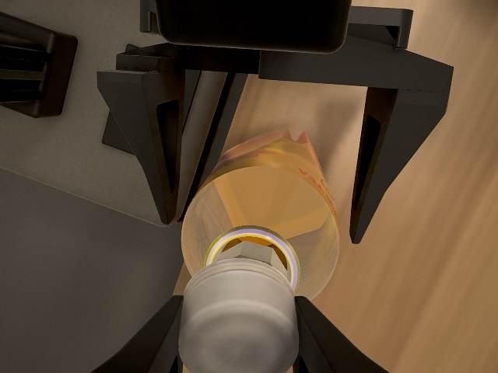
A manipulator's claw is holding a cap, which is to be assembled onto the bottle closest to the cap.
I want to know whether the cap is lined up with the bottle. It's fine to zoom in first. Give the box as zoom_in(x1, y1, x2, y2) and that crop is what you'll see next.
zoom_in(140, 143, 370, 373)
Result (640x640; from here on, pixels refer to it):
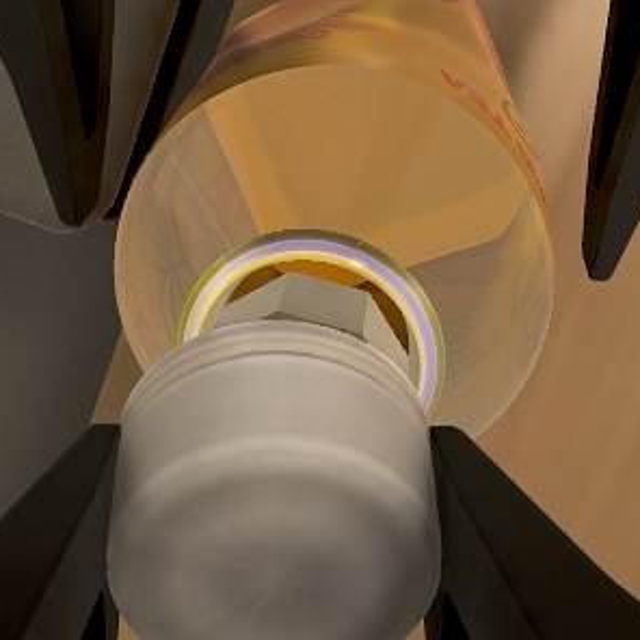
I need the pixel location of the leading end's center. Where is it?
(274, 448)
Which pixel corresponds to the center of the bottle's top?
(294, 416)
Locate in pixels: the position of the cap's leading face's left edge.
(118, 424)
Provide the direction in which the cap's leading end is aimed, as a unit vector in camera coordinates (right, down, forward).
[-0.02, -0.45, 0.89]
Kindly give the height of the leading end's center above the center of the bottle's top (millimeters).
13.1 mm
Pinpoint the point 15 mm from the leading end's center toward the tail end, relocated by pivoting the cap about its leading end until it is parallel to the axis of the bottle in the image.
(250, 534)
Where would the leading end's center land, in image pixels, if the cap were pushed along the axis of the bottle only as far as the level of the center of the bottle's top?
(290, 389)
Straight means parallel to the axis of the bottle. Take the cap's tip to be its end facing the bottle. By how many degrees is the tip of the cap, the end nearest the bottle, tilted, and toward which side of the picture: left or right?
10.6° to the left
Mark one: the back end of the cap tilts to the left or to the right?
right
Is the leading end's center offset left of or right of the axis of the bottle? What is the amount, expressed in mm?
left, 1.1 mm
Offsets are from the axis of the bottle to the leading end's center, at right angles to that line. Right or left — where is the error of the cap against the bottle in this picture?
Left
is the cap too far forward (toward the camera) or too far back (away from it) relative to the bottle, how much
too far forward, 3.0 mm
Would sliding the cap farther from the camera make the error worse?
No
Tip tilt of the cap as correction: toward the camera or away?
As correction, the tip should be tilted 12.0° away from the camera.
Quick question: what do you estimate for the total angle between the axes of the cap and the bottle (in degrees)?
16.0 degrees
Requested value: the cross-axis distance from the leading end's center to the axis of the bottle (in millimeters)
3.2 mm
